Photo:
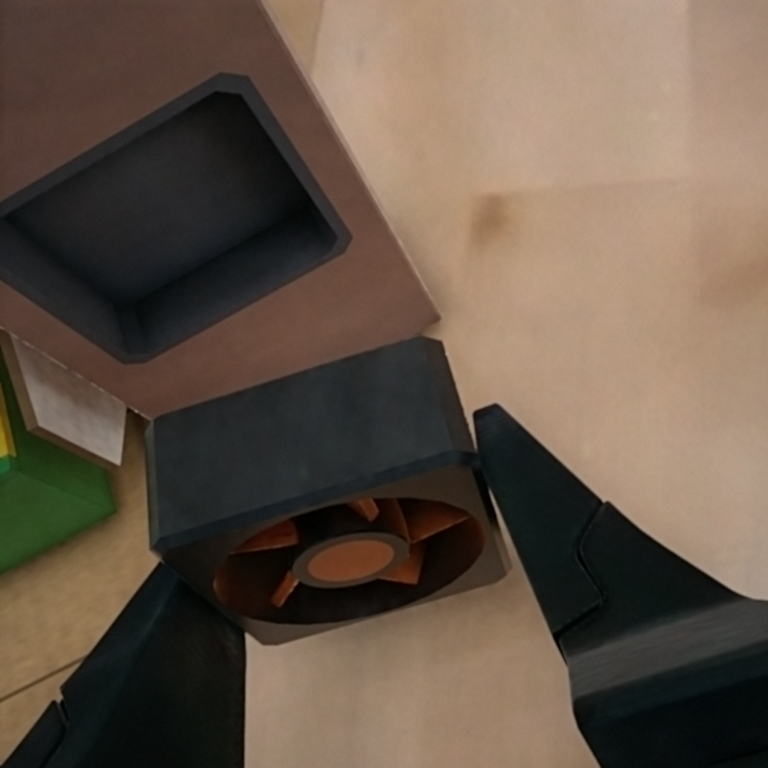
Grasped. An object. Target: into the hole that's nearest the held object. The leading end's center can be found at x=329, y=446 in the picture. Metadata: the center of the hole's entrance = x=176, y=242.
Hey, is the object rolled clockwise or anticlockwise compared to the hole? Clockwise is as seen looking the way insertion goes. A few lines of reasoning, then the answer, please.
Across its leading end, its midline runs from x=198, y=486 to x=463, y=406
Matched to the hole, that would run from x=206, y=493 to x=459, y=397
So it's rolled about 7° clockwise
So: clockwise
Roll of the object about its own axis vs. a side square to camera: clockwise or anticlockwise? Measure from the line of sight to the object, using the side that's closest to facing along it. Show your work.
Across its leading end, its midline runs from x=198, y=486 to x=463, y=406
Square to the camera, that would run from x=190, y=474 to x=465, y=420
So it's rolled about 11° anticlockwise
So: anticlockwise
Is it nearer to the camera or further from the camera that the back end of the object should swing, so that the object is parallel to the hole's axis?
further
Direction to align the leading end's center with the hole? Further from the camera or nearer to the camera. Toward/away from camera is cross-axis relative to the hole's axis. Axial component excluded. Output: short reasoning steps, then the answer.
Leading end at x=329, y=446, hole at x=176, y=242
Gap along the axis ≈ 38.1 mm
Pushed straight in, it lands at x=252, y=259
Its miss has a component of 42.0 px further from the camera
Scale that way ≈ 3.95 px/mm
Offset = 42.0 / 3.95 = 10.6 mm
So: nearer
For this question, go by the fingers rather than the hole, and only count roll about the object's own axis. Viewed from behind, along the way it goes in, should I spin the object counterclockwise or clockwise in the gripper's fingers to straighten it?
counterclockwise
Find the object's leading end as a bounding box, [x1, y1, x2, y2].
[135, 322, 483, 540]
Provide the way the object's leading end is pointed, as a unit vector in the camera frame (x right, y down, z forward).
[-0.20, -0.79, 0.58]
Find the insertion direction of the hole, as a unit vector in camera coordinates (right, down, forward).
[-0.37, -0.80, 0.46]
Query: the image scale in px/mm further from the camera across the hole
4.2
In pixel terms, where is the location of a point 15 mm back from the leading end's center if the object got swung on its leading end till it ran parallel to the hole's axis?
x=365, y=534
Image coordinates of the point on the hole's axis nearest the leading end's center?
x=248, y=443
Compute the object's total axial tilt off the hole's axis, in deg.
12°
